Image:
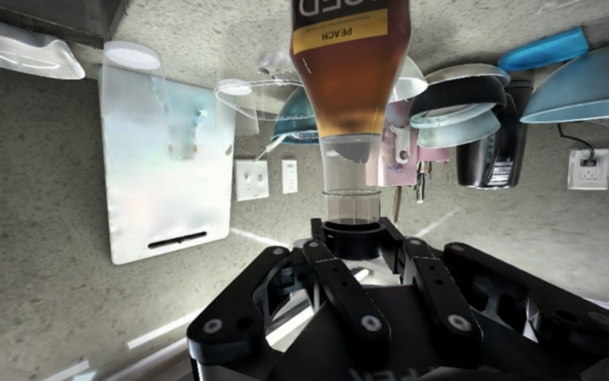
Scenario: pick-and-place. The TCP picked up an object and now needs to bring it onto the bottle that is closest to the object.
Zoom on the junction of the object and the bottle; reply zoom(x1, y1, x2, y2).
zoom(310, 190, 410, 290)
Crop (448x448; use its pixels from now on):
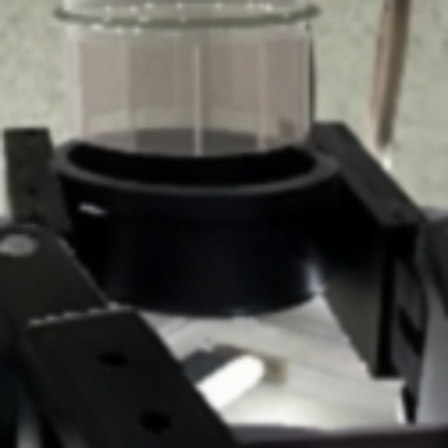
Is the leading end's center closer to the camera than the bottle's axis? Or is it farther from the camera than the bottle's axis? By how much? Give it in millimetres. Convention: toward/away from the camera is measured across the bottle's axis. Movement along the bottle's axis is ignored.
Hard to tell from this view: somewhere between 9.0 mm closer and 2.0 mm farther. A closer look or another angle would help.
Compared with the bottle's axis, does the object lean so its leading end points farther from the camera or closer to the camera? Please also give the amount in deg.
0.2° farther
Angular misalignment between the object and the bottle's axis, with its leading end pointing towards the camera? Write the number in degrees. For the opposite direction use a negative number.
-0.2
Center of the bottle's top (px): [186, 127]
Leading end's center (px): [188, 155]
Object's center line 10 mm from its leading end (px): [189, 222]
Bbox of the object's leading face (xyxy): [47, 125, 338, 193]
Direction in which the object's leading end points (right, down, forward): [-0.02, -1.00, -0.09]
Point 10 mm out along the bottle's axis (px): [186, 192]
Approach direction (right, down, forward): [-0.03, -1.00, -0.09]
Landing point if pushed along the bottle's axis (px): [188, 134]
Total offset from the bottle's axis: 4.6 mm
